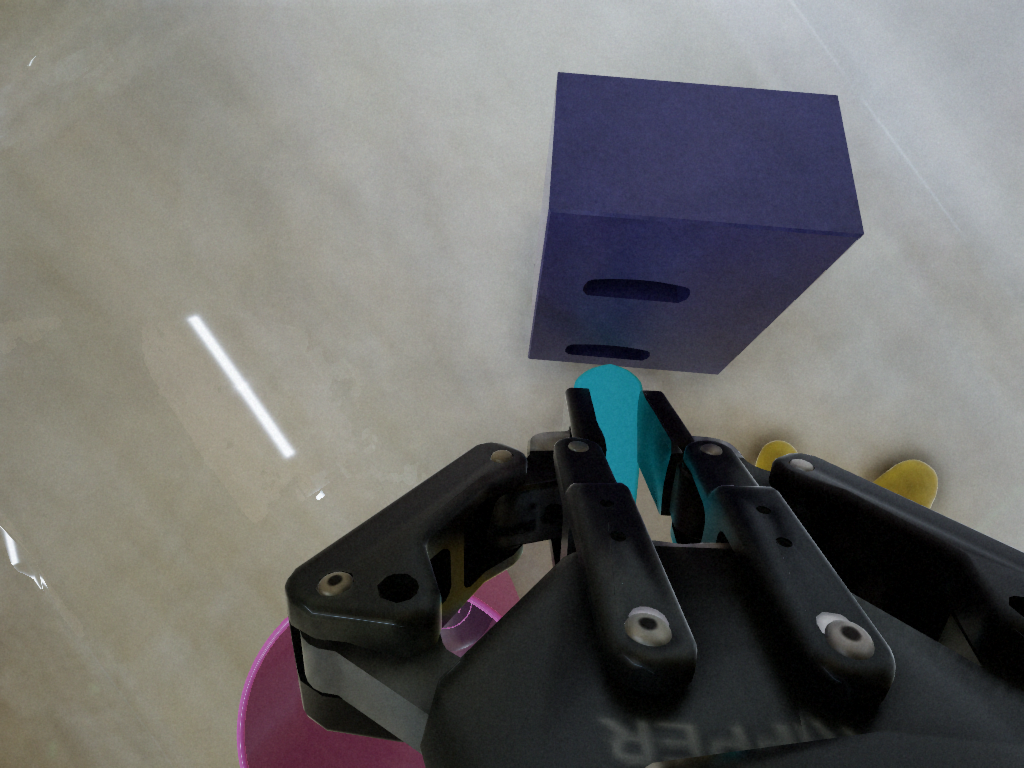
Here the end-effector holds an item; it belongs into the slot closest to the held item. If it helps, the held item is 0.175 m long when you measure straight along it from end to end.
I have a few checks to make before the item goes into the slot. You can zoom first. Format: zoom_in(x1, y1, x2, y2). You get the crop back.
zoom_in(530, 330, 680, 480)
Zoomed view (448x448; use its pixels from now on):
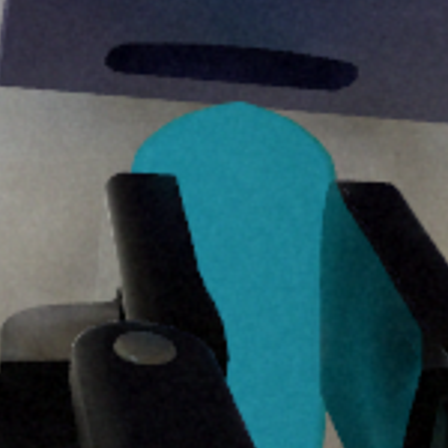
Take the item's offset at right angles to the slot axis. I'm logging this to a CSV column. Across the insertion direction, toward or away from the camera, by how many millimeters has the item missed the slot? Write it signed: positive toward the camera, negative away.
-3.8
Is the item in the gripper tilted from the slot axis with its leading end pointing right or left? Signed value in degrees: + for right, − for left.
0
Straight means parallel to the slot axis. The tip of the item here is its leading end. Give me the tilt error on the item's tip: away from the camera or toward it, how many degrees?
Toward the camera, 13°
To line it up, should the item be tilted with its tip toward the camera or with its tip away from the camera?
Tilt it 13° with its tip away from the camera.
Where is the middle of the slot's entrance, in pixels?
[232, 64]
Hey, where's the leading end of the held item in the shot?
[235, 105]
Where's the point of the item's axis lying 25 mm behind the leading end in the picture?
[233, 336]
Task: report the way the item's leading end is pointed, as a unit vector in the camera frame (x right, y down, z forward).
[0.04, -0.99, 0.15]
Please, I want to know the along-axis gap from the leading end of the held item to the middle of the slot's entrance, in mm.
3.1 mm
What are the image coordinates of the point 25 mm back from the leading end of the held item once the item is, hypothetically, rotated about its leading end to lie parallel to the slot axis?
[231, 328]
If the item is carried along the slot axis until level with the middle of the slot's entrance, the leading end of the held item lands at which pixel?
[235, 79]
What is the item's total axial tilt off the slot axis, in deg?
13°
